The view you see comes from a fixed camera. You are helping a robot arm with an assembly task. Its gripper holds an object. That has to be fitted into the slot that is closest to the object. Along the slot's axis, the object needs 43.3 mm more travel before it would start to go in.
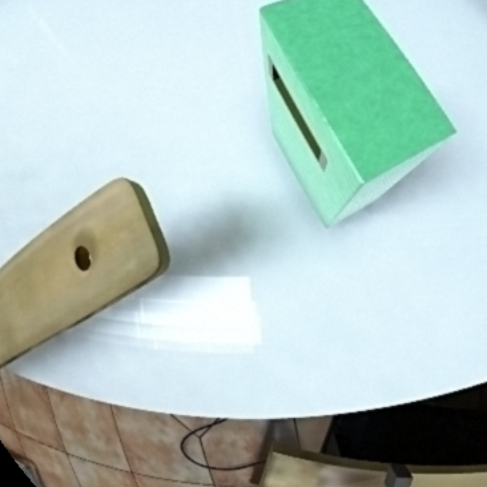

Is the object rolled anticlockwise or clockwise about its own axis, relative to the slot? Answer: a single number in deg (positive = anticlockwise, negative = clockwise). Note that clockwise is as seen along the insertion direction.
-4

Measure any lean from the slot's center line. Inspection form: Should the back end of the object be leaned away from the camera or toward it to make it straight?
The back end should be leaned 2° toward the camera.

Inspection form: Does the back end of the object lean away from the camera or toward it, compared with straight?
The back end leans 2° away from the camera.

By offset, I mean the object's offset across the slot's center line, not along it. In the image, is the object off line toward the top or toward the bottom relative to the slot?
Toward the bottom

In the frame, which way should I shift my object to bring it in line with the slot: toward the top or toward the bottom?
top

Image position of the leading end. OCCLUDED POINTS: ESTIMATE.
x=151, y=217

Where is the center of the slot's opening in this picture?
x=294, y=111

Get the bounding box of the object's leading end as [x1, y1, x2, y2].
[131, 175, 174, 259]

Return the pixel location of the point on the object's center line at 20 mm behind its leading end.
x=93, y=253

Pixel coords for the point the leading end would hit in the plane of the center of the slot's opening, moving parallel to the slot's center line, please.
x=305, y=133

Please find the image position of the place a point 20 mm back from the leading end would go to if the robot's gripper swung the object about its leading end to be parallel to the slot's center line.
x=93, y=254
